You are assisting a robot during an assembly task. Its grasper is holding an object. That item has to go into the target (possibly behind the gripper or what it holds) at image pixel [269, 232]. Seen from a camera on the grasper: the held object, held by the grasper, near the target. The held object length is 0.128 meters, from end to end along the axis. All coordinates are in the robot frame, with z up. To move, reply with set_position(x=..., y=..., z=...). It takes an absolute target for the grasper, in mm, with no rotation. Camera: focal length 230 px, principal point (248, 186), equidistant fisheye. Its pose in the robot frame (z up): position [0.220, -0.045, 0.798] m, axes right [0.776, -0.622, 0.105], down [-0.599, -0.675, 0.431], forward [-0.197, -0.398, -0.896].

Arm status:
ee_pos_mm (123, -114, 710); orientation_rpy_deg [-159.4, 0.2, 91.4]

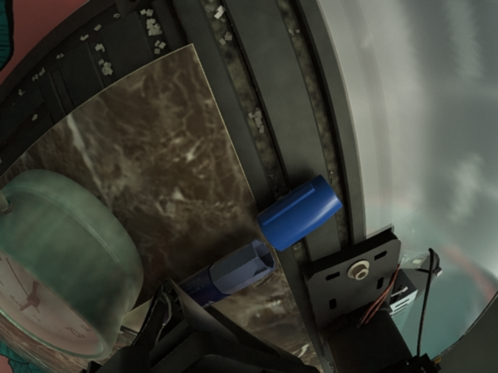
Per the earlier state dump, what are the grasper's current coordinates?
(123, -114, 710)

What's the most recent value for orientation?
[-159.4, 0.2, 91.4]
